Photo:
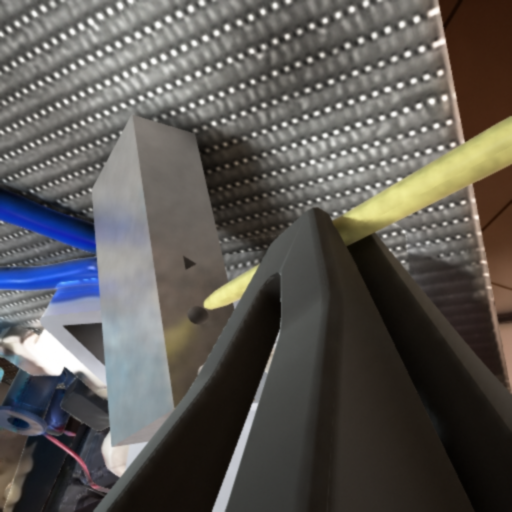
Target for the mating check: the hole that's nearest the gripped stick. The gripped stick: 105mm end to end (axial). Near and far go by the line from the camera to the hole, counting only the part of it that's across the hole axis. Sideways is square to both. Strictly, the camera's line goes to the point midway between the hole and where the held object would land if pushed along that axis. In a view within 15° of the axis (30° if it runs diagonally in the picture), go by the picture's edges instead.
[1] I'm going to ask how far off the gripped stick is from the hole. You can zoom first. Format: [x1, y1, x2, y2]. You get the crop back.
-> [170, 250, 270, 350]
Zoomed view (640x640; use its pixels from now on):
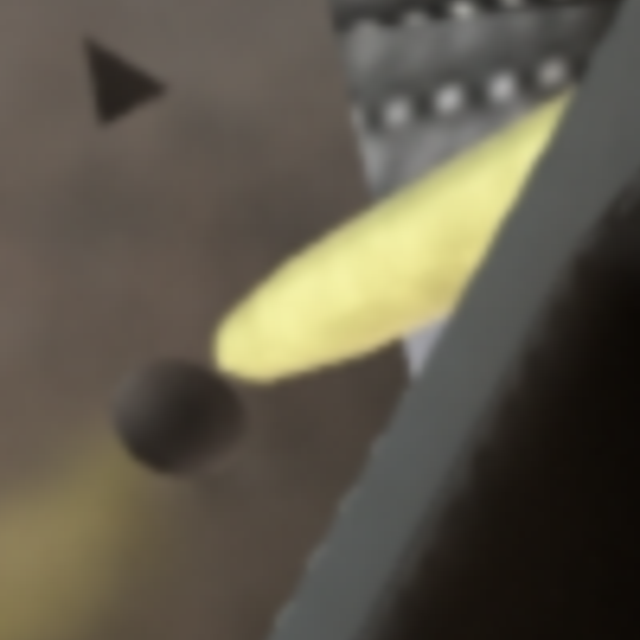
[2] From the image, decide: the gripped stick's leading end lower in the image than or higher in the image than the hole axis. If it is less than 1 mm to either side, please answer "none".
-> none
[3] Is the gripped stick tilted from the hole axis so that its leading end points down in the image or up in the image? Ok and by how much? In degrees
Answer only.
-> Up, 6°
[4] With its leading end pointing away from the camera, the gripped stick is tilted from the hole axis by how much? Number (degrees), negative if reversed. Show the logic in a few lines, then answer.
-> Leading end at [230, 358]
20 mm back along its center line: [442, 243]
If it were straight, that would be at [475, 146]
The difference has a component of 77.7 px towards the camera
At about 18.07 px/mm, that's 77.7 / 18.07 = 4.3 mm
Its back end leans asin(4.3 / 20) = 12° that way, so its leading end points away from the camera
=> 12
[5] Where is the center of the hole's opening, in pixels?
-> [180, 417]
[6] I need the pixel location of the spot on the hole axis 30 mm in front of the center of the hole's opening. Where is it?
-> [551, 98]
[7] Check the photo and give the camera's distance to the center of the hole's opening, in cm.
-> 13.1 cm
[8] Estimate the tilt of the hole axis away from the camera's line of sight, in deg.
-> 38°
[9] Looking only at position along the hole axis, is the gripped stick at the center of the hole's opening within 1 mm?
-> No
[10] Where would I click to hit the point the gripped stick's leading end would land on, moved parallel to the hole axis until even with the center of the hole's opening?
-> [179, 403]
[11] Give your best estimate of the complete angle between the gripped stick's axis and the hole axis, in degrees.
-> 14°
